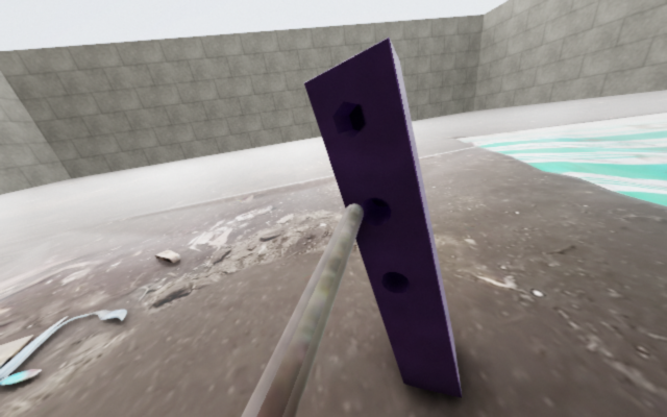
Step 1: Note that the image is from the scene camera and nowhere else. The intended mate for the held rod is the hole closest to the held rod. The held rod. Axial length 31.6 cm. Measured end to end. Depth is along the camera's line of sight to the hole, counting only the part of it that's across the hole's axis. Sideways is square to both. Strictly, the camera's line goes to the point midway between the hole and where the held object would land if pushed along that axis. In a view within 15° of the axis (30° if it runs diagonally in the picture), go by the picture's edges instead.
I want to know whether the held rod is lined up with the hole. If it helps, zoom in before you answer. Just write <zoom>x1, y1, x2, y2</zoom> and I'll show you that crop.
<zoom>300, 140, 420, 260</zoom>
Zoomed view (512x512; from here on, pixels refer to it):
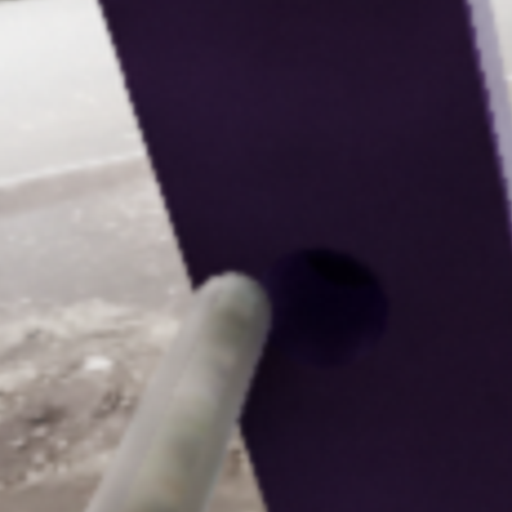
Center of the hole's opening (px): (320, 309)
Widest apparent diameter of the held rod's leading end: 73 px
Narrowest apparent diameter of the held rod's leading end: 60 px
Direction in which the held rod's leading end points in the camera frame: [0.28, -0.50, 0.82]
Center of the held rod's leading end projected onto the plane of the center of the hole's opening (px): (243, 288)

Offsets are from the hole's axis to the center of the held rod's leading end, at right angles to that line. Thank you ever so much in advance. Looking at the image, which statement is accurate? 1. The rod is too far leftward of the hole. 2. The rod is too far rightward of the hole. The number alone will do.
1

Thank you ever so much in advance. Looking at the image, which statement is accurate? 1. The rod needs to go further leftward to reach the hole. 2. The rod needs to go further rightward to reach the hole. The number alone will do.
2

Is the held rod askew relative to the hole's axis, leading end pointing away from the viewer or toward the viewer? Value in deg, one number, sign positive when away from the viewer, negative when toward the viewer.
-3

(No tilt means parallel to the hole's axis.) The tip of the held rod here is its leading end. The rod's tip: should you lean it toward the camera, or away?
away

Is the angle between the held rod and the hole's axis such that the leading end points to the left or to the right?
Left

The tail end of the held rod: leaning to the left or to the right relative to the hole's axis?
Right
